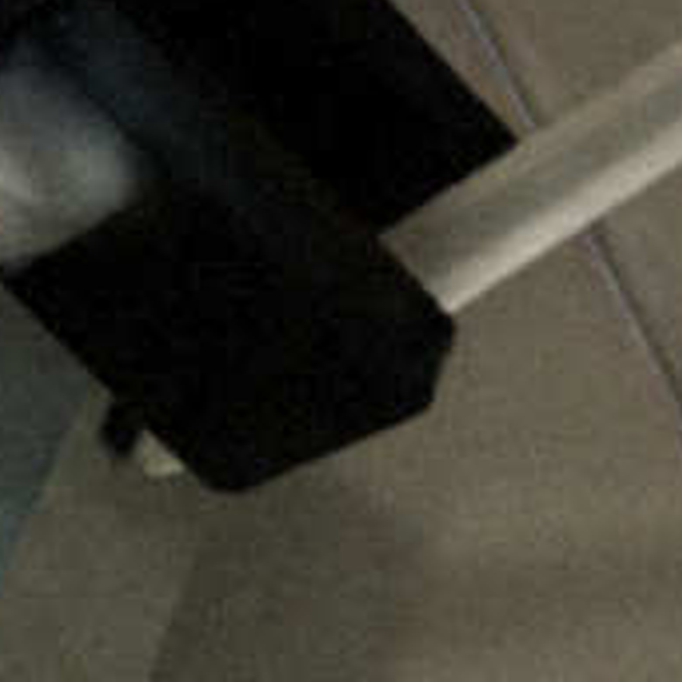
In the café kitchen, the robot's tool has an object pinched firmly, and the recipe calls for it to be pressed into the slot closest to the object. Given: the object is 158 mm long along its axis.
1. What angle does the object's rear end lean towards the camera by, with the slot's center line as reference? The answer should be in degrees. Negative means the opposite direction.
8
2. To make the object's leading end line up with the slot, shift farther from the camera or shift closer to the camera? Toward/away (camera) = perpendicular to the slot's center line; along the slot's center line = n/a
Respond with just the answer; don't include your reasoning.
farther
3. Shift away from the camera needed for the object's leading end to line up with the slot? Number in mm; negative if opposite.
6.3
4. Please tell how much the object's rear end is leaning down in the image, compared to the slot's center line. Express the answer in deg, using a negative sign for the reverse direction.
-12
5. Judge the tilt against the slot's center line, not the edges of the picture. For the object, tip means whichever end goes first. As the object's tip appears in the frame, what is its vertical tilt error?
Tip tilted down
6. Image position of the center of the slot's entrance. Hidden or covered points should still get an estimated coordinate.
(142, 384)
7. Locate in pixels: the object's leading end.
(142, 451)
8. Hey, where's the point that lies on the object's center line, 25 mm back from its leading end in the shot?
(350, 313)
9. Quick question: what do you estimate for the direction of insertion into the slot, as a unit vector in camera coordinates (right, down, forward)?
[-0.72, 0.33, 0.61]
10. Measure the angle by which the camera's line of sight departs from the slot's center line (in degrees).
53
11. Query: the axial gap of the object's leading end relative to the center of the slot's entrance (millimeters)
2.7
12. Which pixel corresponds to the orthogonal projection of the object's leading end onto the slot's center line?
(168, 375)
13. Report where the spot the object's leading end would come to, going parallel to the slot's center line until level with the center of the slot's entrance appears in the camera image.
(116, 459)
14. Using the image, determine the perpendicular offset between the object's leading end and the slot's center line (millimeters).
8.0
